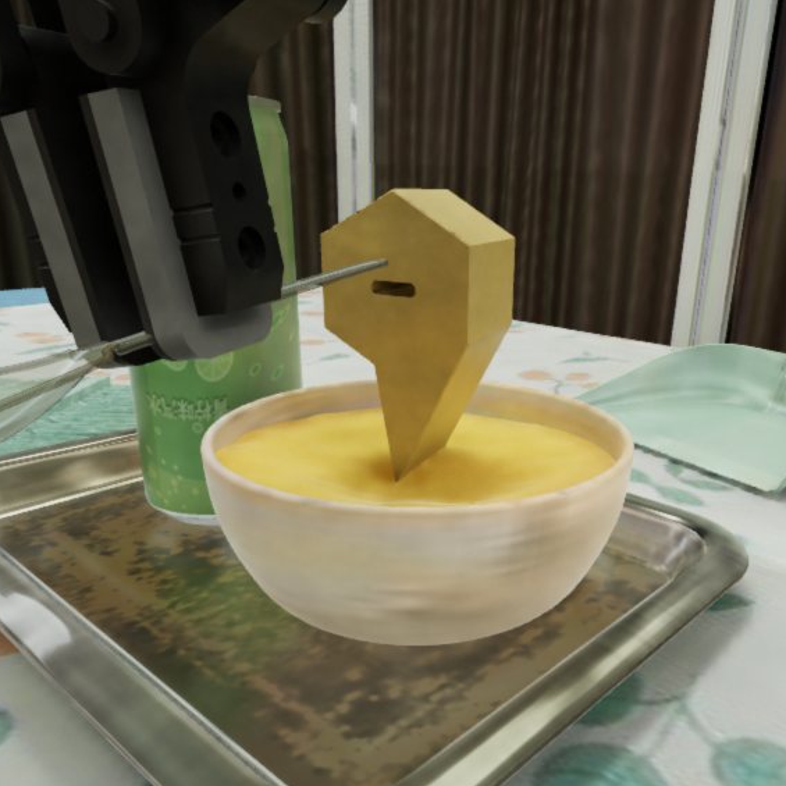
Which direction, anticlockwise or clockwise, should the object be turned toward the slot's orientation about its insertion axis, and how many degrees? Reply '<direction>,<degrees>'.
clockwise,12
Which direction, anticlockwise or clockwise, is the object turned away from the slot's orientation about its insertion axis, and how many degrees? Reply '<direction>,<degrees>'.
anticlockwise,12
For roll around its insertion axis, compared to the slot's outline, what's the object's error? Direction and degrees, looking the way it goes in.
Counterclockwise 12°
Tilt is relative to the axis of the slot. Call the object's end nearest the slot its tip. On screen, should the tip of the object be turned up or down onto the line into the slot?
down
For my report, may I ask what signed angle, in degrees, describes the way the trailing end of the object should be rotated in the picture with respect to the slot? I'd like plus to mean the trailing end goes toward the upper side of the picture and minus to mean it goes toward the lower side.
+4°
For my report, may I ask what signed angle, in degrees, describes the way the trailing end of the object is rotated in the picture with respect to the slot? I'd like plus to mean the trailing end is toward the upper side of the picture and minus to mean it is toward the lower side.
-4°
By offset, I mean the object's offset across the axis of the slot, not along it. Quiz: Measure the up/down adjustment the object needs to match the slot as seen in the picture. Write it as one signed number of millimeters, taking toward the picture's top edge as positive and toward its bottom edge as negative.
-7 mm
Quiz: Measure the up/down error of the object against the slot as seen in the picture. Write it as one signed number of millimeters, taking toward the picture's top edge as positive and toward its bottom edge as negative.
+7 mm
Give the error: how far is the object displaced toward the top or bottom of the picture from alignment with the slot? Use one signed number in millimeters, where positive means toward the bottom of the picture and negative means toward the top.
-7 mm
